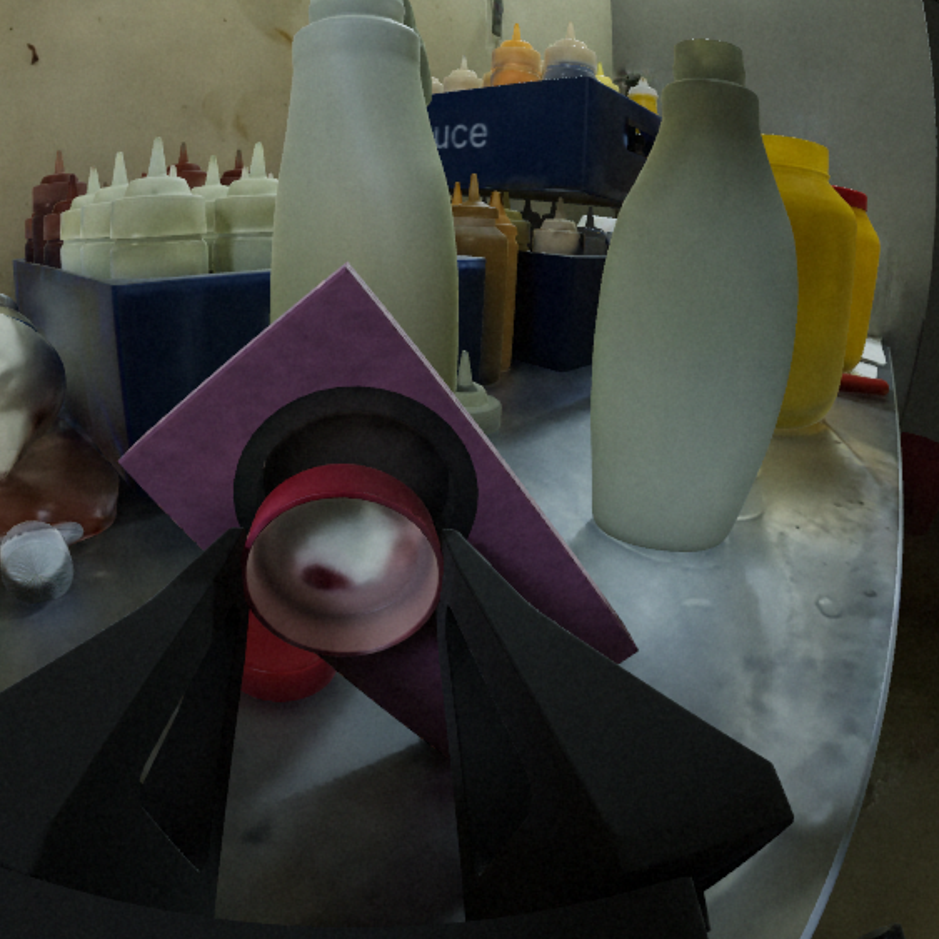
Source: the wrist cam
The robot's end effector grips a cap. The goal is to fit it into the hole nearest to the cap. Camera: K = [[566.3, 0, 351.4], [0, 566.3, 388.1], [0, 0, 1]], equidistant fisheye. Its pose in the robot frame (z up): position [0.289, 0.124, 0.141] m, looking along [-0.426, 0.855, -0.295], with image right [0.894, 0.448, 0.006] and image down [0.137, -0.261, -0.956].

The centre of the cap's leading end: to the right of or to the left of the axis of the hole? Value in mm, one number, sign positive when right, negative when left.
-2

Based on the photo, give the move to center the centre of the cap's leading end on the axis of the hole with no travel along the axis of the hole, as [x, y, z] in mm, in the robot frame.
[2.2, 1.0, 9.0]

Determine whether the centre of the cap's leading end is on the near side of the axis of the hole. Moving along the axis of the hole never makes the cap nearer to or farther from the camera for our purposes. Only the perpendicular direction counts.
no

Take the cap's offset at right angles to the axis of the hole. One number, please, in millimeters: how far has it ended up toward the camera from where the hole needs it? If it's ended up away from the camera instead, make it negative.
-9 mm

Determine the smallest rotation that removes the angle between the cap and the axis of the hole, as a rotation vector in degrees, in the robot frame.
[1, 0, -1]

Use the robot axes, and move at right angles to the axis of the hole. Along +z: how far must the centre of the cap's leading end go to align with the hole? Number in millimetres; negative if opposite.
9

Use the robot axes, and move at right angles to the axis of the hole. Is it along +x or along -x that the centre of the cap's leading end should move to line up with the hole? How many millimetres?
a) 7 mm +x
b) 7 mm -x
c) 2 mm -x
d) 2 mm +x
d

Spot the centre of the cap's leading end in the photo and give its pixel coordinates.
[343, 542]

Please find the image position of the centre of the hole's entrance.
[355, 504]

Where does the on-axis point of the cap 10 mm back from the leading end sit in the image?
[342, 570]

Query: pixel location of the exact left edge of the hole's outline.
[256, 498]

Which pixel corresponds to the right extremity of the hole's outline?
[454, 508]

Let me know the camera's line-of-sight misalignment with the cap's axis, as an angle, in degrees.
32 degrees

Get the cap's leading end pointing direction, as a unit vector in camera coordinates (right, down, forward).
[0.00, -0.28, 0.96]

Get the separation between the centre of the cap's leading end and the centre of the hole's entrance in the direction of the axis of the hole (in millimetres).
0 mm

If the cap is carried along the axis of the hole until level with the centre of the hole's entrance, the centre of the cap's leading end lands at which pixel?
[343, 542]

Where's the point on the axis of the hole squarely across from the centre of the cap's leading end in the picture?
[355, 505]

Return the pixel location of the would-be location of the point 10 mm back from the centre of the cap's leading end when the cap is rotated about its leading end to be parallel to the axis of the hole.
[341, 570]
